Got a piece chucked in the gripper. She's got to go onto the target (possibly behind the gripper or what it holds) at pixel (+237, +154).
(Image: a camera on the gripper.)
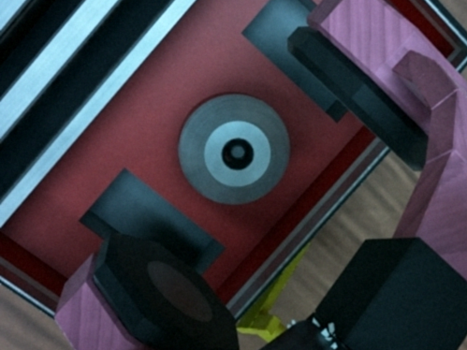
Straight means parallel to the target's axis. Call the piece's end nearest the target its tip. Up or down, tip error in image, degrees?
Up 4.7°
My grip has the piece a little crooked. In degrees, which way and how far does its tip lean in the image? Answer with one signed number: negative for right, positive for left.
-2.8°
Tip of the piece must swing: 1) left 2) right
1
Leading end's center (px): (254, 177)
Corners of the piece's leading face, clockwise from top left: (361, 6), (413, 60), (159, 328), (102, 288)
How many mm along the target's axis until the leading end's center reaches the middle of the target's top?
Hard to tell from nearly end-on: about 25 to 49 mm. A look from the side would help.
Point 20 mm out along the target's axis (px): (246, 166)
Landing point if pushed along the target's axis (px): (238, 153)
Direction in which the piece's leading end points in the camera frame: [-0.16, -0.35, 0.92]
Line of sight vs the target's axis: 13.1 deg
